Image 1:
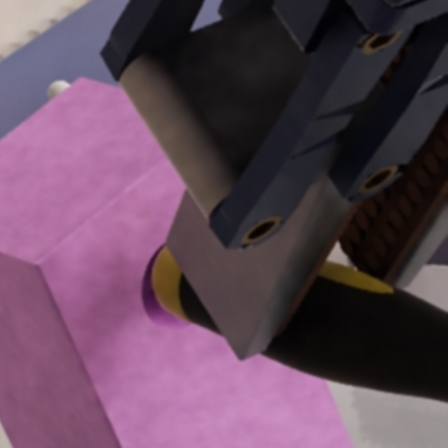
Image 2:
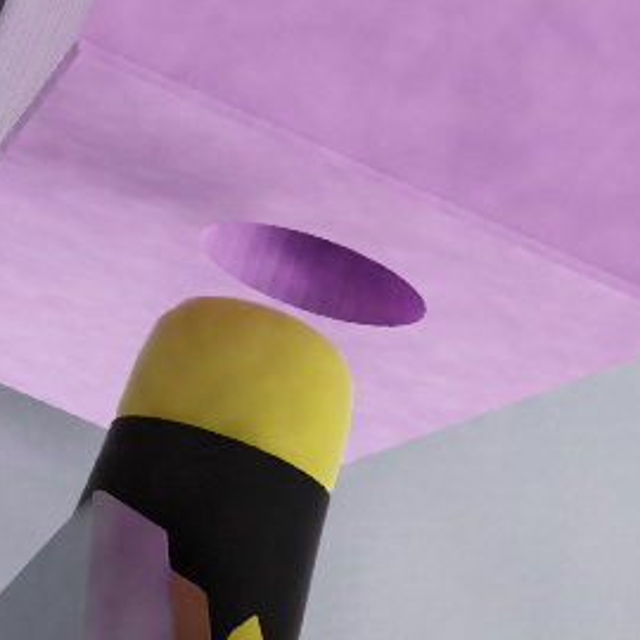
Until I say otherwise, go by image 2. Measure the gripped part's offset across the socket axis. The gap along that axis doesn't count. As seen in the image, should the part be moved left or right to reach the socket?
Right
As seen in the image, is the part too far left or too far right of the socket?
Too far left
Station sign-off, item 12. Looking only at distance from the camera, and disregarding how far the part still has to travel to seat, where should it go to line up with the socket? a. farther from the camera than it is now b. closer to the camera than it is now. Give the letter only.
a
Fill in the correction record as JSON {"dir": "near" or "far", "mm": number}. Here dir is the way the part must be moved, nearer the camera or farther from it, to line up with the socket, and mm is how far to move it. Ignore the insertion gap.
{"dir": "far", "mm": 7.3}
